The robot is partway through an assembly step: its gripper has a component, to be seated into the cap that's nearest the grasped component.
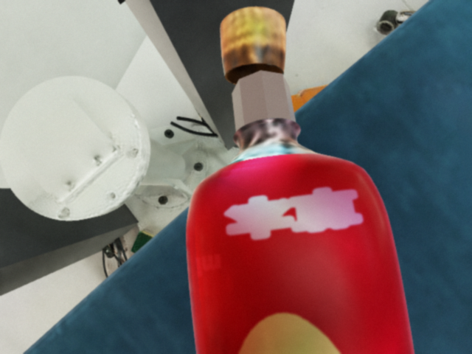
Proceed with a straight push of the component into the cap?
No. Tilt the component's rear end 5° to the left and 17° further from the camera, pivoting on its leading end. Move the component 2.6 mm to the left and 9.6 mm further from the camera. Then slide it straight in.
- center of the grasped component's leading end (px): (260, 89)
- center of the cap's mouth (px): (254, 75)
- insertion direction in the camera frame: [-0.03, -1.00, 0.03]
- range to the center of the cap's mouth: 14.1 cm
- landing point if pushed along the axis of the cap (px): (259, 66)
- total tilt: 17°
